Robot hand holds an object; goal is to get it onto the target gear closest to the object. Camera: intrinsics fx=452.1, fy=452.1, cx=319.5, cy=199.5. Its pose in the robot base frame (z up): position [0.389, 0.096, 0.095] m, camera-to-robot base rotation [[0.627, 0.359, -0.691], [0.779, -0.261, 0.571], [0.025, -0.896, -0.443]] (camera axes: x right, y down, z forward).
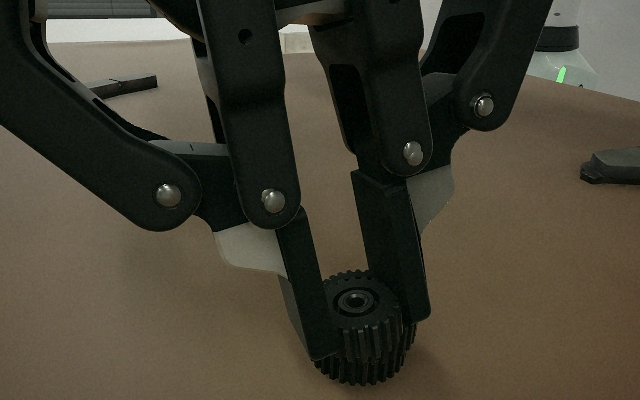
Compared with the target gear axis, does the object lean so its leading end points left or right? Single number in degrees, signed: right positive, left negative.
10
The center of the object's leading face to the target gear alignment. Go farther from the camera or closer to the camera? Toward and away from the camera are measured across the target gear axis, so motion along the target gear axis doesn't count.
Farther
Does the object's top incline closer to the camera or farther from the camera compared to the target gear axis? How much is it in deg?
0°
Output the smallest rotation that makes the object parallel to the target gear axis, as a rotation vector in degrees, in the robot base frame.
[-7, 7, 0]
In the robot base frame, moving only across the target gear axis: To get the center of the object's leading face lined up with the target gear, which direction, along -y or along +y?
+y
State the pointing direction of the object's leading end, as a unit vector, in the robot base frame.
[0.13, 0.11, -0.99]
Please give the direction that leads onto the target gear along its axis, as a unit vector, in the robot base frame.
[0.00, 0.00, -1.00]
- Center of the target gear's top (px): [365, 298]
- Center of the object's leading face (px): [360, 330]
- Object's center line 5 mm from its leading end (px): [357, 315]
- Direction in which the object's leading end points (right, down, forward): [0.15, 0.90, 0.41]
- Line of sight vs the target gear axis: 52°
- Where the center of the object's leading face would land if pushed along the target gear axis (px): [358, 345]
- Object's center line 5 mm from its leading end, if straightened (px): [361, 315]
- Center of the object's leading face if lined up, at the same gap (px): [366, 284]
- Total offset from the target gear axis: 20 mm
